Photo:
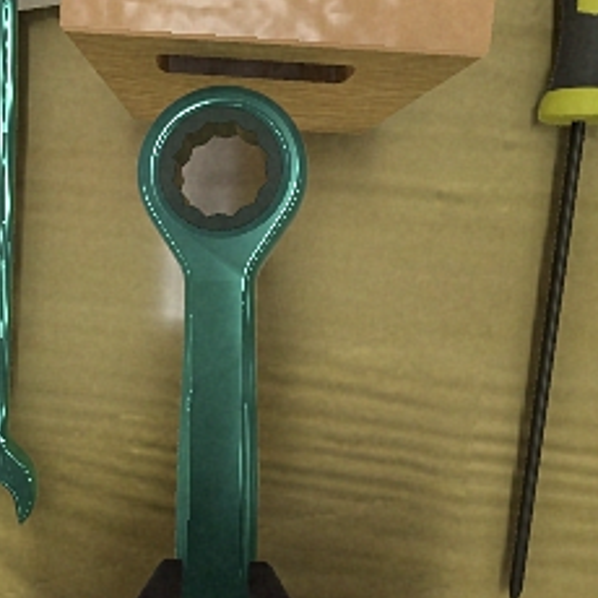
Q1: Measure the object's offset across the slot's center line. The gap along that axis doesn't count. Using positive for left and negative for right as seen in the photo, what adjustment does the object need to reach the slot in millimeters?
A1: -4.2 mm
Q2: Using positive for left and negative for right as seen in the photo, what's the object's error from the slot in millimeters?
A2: +4.2 mm
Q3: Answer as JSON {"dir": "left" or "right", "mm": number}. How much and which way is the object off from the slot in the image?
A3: {"dir": "left", "mm": 4.2}
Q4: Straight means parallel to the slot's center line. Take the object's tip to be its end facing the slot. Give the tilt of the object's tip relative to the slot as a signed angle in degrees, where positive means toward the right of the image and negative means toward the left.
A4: -4°
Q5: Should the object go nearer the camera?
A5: No
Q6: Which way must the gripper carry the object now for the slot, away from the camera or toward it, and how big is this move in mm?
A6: Away from the camera, 3.5 mm.
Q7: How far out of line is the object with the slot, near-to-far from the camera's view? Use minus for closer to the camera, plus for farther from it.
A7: -3.5 mm
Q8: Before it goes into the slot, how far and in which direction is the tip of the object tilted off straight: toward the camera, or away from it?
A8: 8° away from the camera
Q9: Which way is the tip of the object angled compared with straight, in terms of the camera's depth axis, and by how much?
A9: Away from the camera, 8°
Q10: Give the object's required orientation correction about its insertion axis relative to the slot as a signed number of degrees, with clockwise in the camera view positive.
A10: 7°
